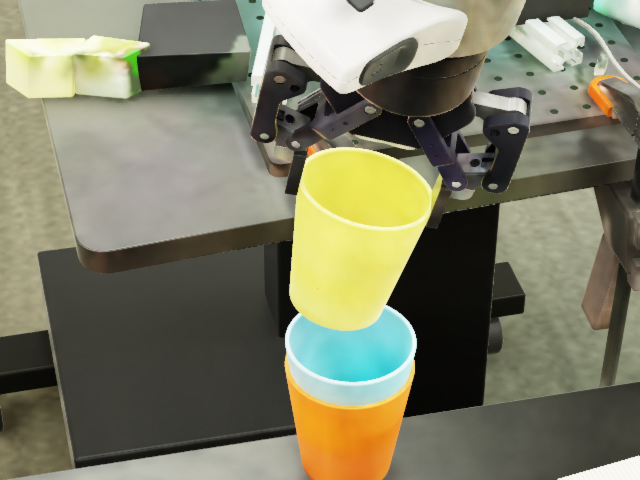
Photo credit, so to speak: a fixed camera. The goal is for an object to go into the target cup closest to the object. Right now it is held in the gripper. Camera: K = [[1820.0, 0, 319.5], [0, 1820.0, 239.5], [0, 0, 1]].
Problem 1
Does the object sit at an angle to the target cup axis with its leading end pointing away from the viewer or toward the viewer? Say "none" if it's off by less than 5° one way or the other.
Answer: none
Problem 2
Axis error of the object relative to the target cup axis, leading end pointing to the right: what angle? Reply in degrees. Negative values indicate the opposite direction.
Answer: -11
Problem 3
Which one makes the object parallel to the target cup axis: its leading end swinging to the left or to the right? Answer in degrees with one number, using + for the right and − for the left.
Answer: 11
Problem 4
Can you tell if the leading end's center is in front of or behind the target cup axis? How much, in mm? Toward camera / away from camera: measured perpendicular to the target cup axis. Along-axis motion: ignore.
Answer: 4.3 mm behind
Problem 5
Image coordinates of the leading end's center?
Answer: [335, 301]
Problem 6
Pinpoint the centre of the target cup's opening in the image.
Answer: [350, 339]
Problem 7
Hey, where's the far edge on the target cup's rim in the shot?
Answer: [351, 299]
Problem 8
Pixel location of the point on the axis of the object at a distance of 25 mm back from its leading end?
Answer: [344, 268]
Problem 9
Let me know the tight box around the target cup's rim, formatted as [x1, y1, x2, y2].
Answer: [290, 300, 412, 380]
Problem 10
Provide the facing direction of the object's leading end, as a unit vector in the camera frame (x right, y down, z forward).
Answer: [-0.21, 0.79, 0.57]
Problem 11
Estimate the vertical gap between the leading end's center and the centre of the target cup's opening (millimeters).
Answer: 25.4
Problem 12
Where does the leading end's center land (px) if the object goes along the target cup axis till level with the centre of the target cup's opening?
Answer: [334, 334]
